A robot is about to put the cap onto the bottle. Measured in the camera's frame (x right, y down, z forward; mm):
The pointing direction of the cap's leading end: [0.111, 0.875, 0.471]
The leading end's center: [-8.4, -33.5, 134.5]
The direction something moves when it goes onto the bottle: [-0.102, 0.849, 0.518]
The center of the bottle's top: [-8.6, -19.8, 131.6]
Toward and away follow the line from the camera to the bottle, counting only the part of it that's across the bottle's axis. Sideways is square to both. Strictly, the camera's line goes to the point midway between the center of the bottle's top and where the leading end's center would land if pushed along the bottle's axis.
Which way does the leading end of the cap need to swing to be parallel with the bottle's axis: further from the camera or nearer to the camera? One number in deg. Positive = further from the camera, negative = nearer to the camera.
+3

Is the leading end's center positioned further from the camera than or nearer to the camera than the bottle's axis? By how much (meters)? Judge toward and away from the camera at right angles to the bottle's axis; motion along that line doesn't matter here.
further, 0.010 m

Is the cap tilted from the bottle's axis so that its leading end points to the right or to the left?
right

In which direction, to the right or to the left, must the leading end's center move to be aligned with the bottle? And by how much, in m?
right, 0.001 m
